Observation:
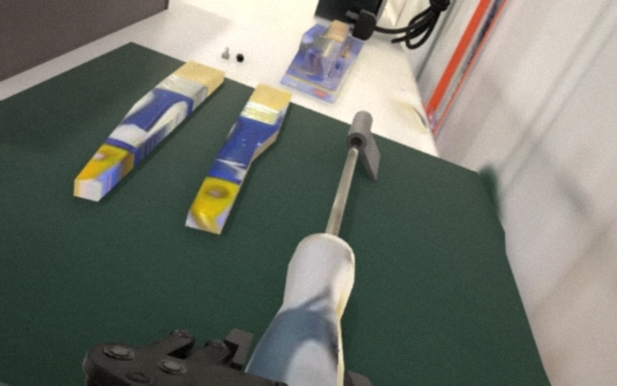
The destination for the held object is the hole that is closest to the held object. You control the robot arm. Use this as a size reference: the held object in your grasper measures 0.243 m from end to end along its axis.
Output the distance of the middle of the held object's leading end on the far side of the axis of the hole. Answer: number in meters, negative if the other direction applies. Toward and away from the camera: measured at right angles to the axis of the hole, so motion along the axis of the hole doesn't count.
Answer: 0.0016

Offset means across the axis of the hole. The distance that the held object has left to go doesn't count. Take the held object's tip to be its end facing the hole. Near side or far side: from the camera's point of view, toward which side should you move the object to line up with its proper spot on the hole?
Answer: Near side

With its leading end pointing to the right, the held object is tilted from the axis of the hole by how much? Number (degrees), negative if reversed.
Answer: -1

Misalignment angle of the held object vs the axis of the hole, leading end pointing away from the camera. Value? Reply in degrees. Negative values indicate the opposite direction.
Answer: -1
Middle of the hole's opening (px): [356, 142]
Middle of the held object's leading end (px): [355, 146]
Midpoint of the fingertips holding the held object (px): [293, 376]
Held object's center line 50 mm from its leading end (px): [346, 182]
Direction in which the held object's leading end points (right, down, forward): [0.19, -0.50, 0.85]
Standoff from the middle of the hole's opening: 0.0031 m
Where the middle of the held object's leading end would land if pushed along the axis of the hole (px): [355, 144]
